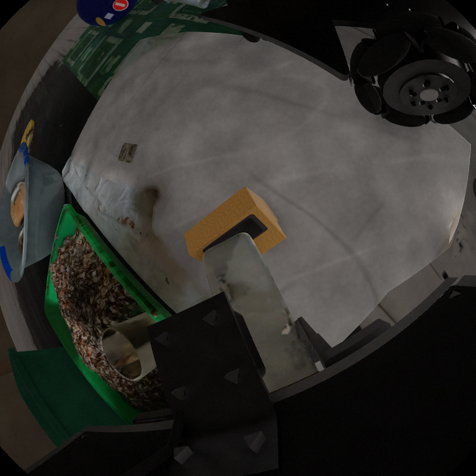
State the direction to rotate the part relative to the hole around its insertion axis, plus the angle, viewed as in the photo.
counterclockwise, 14°
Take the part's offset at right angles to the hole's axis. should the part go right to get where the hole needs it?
yes
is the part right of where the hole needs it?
no
